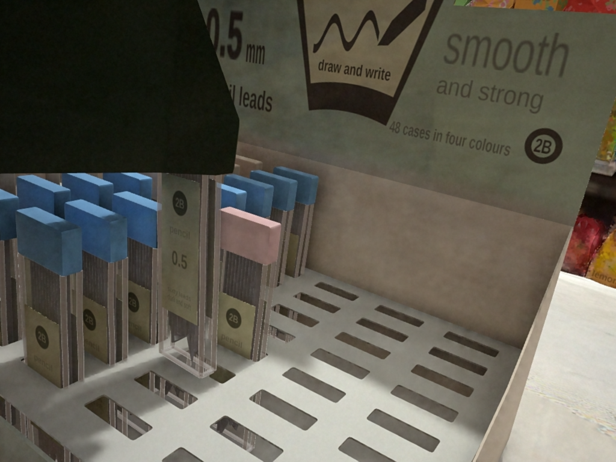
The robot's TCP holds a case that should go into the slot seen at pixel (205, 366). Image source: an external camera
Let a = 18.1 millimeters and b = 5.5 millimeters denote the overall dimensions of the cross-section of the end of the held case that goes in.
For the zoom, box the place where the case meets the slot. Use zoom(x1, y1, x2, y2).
zoom(30, 110, 350, 430)
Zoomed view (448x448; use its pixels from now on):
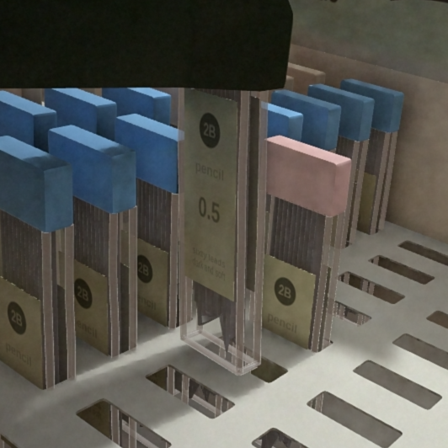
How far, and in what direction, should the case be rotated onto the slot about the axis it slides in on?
6 degrees counterclockwise
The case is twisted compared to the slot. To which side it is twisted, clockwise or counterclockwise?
Clockwise
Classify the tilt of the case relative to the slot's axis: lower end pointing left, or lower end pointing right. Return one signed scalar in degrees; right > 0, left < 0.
3
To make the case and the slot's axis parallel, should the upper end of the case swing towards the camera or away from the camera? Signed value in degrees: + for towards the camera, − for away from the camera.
3
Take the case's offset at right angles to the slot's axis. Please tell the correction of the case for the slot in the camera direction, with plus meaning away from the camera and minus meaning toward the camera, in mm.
+1.7 mm
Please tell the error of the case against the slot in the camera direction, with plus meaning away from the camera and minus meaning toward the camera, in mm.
-1.7 mm
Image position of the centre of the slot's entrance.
(245, 358)
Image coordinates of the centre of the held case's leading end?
(219, 353)
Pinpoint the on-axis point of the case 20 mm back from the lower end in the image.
(220, 255)
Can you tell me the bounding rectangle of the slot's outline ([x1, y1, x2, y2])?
[205, 336, 287, 382]
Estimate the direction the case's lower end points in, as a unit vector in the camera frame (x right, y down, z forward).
[-0.08, 0.96, 0.28]
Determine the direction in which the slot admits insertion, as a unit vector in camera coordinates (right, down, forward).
[-0.13, 0.94, 0.32]
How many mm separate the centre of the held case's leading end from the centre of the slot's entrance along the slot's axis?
2.2 mm
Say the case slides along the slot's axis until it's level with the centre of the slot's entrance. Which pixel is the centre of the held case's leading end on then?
(218, 363)
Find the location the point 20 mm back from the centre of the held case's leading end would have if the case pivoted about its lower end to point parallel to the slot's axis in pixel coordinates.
(225, 257)
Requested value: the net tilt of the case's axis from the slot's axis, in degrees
4
